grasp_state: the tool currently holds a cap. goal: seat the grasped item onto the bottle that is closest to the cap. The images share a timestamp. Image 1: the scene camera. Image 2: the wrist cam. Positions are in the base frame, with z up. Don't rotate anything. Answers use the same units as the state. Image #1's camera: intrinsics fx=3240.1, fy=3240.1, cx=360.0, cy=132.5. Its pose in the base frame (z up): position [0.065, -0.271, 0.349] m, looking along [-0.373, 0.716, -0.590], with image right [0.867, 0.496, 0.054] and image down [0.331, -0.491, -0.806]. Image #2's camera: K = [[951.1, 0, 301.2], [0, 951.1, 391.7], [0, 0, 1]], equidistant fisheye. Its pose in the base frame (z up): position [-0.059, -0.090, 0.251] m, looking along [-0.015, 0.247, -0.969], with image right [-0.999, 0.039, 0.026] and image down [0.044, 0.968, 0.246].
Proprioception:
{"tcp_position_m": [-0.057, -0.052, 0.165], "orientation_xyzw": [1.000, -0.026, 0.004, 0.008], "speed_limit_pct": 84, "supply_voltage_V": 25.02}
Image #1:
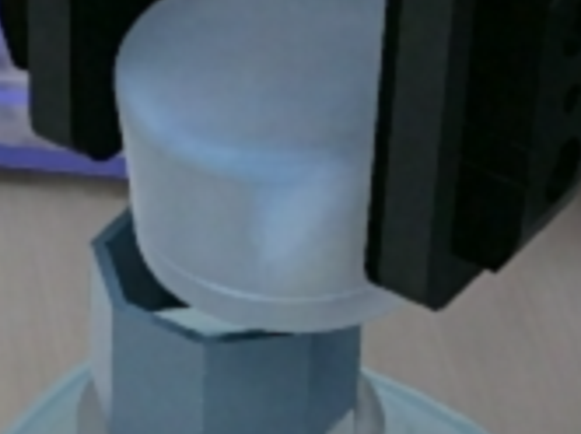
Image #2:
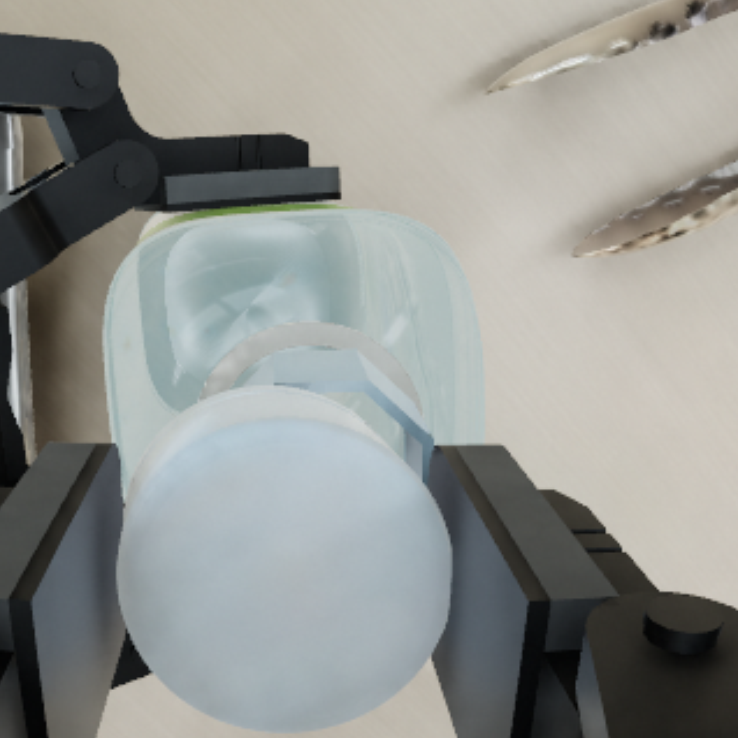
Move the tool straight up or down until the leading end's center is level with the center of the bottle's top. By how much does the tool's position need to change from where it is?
[0.000, 0.000, -0.006]

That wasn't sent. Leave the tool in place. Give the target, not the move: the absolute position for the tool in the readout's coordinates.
[-0.057, -0.052, 0.165]
